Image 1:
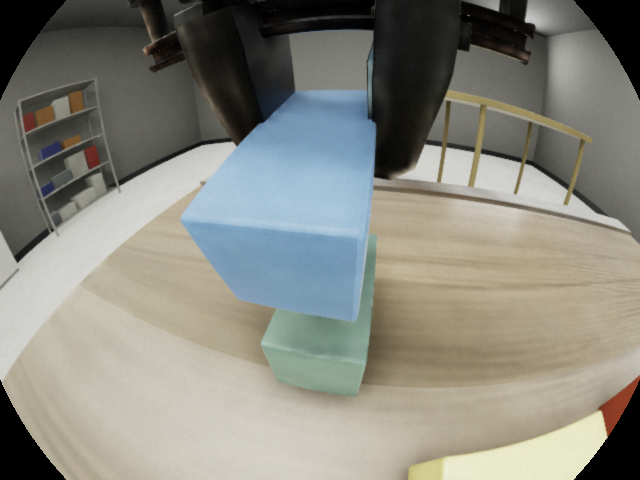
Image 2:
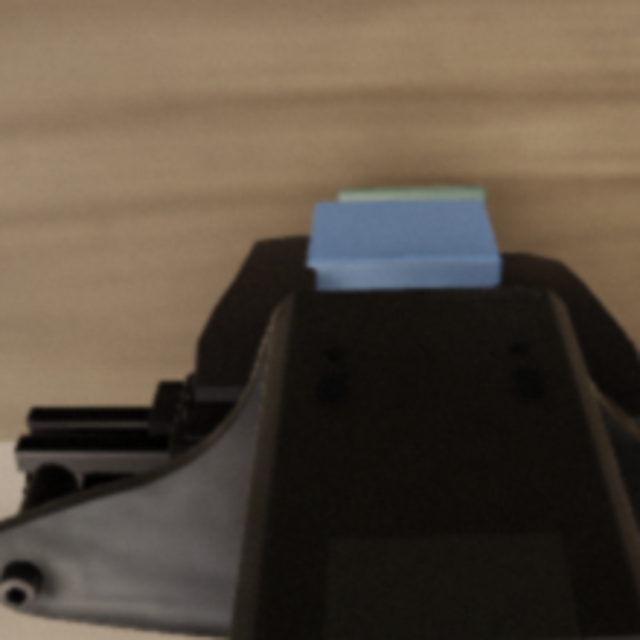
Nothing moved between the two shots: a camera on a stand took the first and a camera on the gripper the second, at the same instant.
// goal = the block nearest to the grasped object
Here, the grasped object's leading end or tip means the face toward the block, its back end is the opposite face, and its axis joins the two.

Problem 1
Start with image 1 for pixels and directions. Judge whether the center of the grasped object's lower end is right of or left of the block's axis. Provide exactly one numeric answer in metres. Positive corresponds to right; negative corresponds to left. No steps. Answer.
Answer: -0.0030

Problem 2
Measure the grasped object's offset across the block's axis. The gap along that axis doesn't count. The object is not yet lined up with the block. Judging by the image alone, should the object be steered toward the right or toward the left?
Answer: Toward the right

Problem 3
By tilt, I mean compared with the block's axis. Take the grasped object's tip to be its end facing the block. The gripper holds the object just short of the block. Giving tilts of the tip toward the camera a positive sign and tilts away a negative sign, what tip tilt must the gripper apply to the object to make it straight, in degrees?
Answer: +17°

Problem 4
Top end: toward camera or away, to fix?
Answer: away

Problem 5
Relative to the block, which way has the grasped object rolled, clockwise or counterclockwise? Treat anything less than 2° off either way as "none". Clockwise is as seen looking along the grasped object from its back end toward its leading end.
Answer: none

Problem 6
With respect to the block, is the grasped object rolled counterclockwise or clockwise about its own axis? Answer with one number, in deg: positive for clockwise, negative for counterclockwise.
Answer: 1

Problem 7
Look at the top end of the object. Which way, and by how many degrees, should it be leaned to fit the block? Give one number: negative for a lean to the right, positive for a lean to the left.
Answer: -3°

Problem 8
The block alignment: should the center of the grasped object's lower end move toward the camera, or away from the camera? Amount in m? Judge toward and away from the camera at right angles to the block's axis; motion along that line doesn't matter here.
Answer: Toward, 0.0009 m

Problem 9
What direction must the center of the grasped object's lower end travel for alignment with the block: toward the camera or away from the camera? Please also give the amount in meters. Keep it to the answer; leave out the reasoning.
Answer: Toward, 0.0009 m
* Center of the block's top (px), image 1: (332, 277)
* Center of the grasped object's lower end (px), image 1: (321, 214)
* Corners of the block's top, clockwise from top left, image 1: (312, 227), (377, 233), (367, 364), (257, 344)
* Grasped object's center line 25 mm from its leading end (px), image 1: (312, 136)
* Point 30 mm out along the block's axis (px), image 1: (331, 196)
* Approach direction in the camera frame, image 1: [0.03, 0.83, 0.56]
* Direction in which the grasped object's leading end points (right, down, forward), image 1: [0.09, 0.63, 0.77]
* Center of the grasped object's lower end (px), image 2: (400, 363)
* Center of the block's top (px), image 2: (414, 343)
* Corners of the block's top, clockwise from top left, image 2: (335, 189), (486, 185), (490, 490), (345, 495)
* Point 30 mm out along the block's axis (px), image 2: (419, 370)
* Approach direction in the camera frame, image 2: [0.02, -0.12, 0.99]
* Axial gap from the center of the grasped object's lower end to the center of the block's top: 0.0238 m
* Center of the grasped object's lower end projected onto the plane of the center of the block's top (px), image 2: (398, 342)
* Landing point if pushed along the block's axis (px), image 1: (323, 275)
